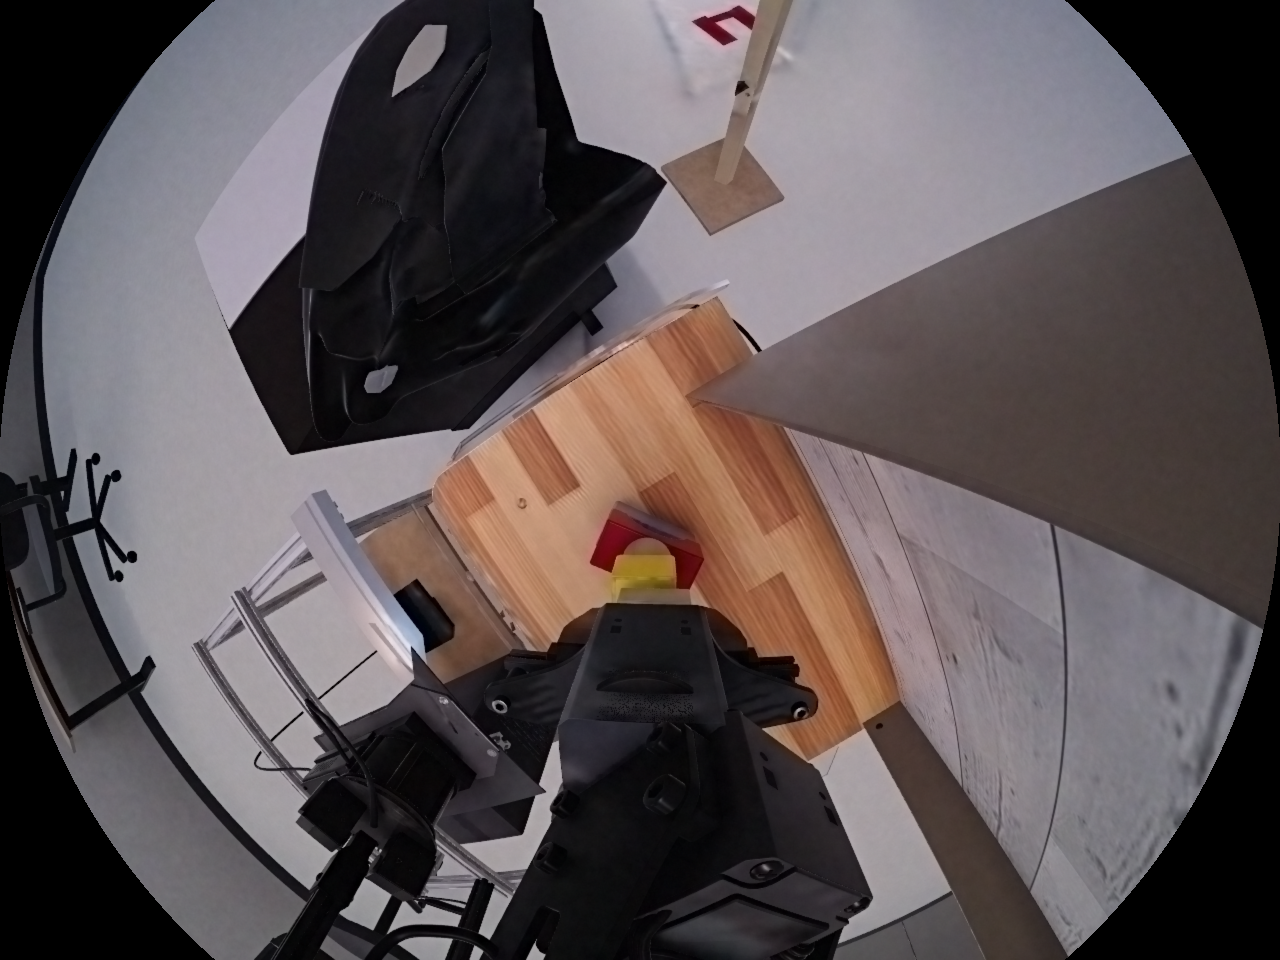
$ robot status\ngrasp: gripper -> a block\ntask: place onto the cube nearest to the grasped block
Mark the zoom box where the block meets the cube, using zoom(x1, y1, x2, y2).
zoom(560, 520, 730, 690)
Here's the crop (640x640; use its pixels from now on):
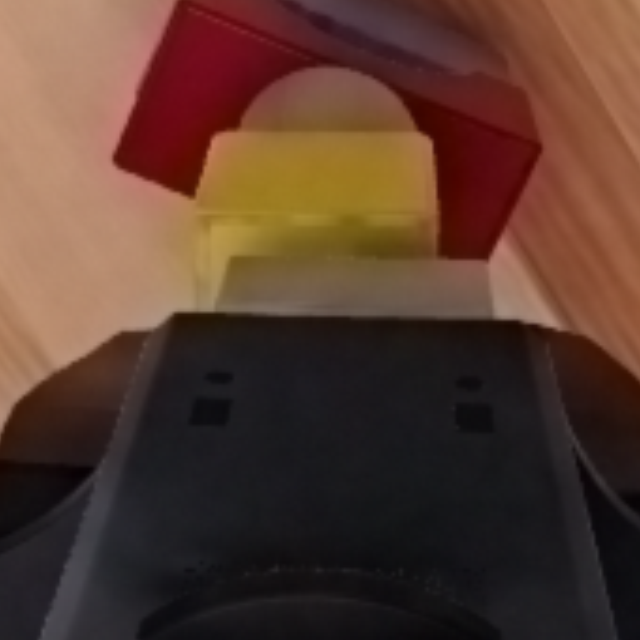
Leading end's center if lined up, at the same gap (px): (311, 344)
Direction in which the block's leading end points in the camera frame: [0.04, -0.15, 0.99]
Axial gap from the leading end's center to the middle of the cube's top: 3.4 mm
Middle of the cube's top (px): (312, 332)
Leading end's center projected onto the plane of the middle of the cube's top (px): (355, 358)
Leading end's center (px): (355, 371)

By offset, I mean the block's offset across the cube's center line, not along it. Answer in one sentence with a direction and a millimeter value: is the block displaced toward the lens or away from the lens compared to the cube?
It is displaced 3.1 mm away from the lens.

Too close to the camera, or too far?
Too far.
